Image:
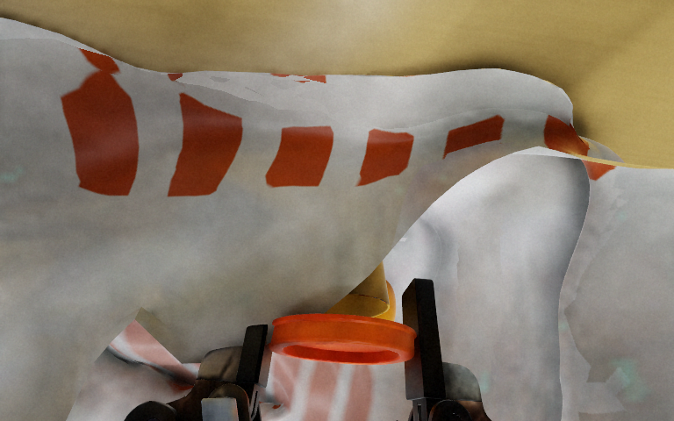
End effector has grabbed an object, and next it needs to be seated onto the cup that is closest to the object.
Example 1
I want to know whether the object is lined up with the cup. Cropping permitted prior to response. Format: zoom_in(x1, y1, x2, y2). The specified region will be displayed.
zoom_in(210, 160, 470, 420)
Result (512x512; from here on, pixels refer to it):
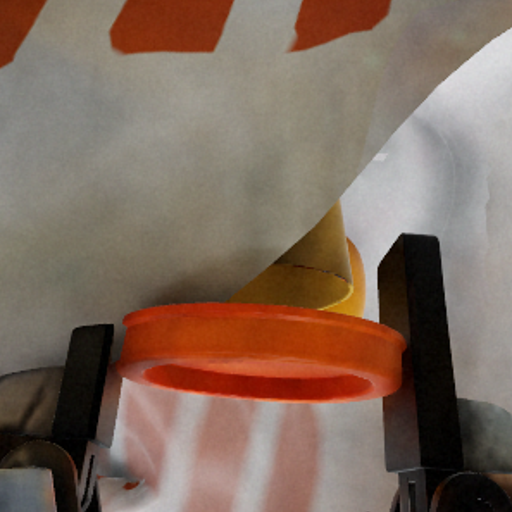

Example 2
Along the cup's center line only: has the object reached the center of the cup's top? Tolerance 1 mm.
no
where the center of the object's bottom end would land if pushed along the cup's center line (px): (257, 270)
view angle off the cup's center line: 75°

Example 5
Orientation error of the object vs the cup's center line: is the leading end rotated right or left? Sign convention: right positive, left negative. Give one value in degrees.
4

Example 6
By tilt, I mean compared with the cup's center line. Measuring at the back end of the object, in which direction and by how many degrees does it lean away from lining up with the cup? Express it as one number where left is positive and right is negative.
+4°

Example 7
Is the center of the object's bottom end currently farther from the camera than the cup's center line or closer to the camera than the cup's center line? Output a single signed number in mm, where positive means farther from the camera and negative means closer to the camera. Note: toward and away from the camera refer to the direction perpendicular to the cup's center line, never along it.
-18
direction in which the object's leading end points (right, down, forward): [0.04, -0.85, 0.53]
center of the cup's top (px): (247, 295)
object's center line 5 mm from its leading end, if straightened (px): (260, 366)
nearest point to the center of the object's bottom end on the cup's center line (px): (249, 355)
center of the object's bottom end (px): (259, 337)
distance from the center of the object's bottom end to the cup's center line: 18 mm
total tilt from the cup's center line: 4°
